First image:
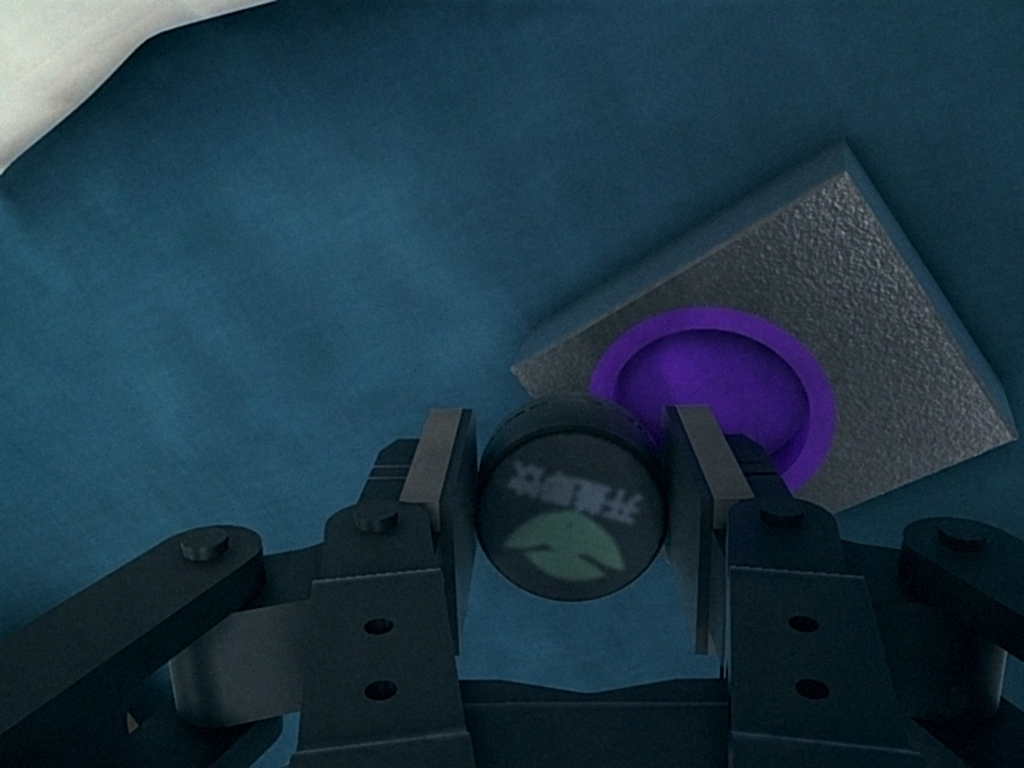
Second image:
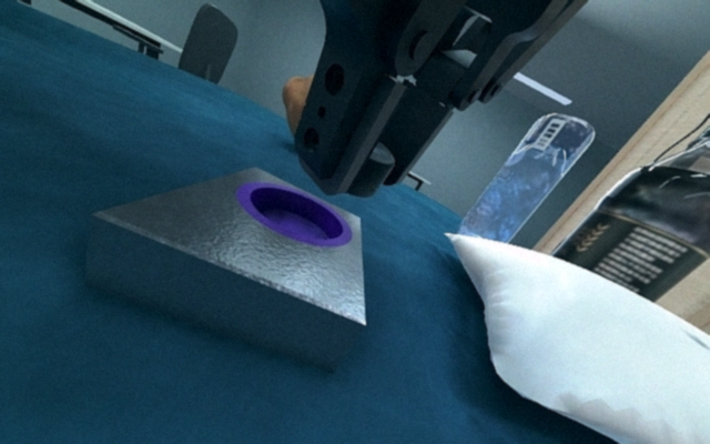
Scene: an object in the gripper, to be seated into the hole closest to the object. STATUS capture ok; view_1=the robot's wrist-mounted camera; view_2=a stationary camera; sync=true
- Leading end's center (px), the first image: (570, 477)
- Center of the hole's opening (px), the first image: (707, 416)
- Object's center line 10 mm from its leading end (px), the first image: (570, 504)
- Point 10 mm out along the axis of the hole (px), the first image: (702, 449)
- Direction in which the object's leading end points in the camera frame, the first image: [0.05, -0.33, 0.94]
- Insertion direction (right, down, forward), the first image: [0.25, -0.50, 0.83]
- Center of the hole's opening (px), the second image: (300, 211)
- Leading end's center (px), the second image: (345, 173)
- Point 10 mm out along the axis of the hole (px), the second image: (311, 186)
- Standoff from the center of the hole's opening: 16.5 mm
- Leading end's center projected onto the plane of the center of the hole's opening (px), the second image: (329, 206)
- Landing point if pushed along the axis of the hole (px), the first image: (589, 423)
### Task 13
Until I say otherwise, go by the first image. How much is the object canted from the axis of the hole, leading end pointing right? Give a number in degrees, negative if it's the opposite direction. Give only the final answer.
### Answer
-9
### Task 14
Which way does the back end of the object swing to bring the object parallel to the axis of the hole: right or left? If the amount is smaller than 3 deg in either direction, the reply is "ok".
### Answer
Left
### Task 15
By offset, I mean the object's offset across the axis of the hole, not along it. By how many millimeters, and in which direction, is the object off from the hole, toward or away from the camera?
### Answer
7.5 mm away from the camera
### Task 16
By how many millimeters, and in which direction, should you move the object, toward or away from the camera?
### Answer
7.5 mm toward the camera
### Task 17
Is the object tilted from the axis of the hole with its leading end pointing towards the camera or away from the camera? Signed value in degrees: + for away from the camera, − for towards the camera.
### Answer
14
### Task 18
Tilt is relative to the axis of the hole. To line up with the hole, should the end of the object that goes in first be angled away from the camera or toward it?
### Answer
toward
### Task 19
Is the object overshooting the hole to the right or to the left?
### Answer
left
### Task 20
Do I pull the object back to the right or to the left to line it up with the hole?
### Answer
right
